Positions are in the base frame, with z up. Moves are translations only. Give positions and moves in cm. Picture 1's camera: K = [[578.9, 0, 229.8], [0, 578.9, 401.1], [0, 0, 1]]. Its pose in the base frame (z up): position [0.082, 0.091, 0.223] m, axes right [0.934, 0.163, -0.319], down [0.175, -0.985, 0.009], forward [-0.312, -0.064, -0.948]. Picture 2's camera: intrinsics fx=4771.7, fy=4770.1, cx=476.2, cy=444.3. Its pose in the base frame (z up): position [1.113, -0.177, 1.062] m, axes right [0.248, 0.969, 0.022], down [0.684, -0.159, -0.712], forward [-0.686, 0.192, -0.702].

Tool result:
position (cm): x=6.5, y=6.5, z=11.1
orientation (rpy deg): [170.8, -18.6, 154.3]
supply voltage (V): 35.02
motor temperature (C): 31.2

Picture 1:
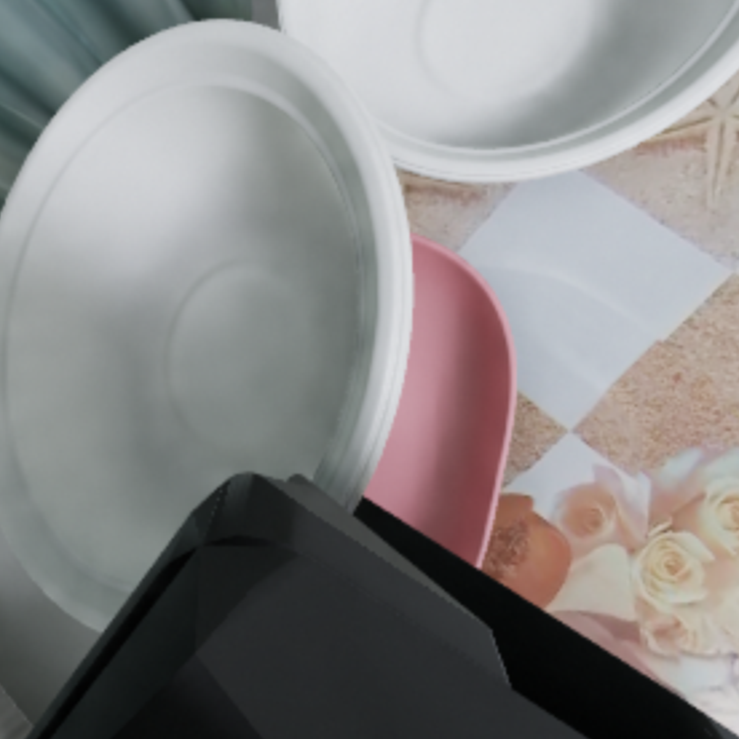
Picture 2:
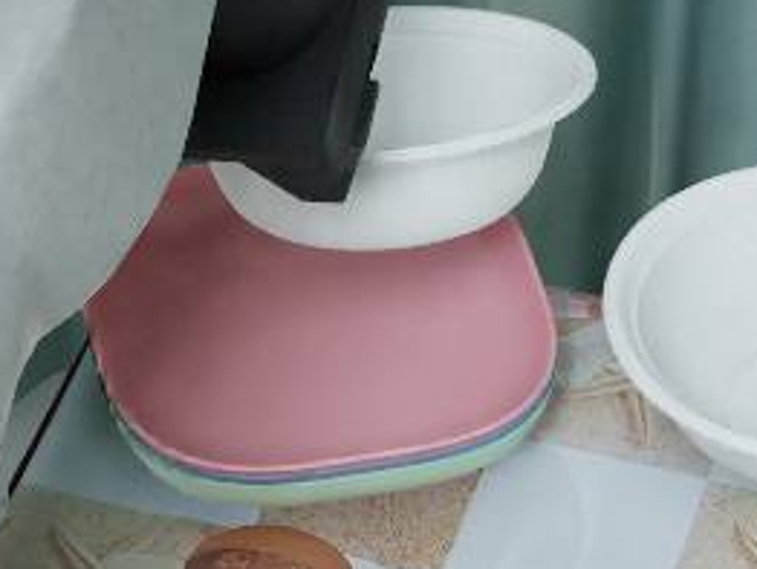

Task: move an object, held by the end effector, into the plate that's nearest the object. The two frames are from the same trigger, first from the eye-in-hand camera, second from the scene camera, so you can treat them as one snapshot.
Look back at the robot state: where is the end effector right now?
x=6.5, y=6.5, z=11.1

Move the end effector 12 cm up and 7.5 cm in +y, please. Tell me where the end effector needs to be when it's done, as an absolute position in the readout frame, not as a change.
x=6.5, y=14.0, z=23.1

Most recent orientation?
[170.8, -18.6, 154.3]
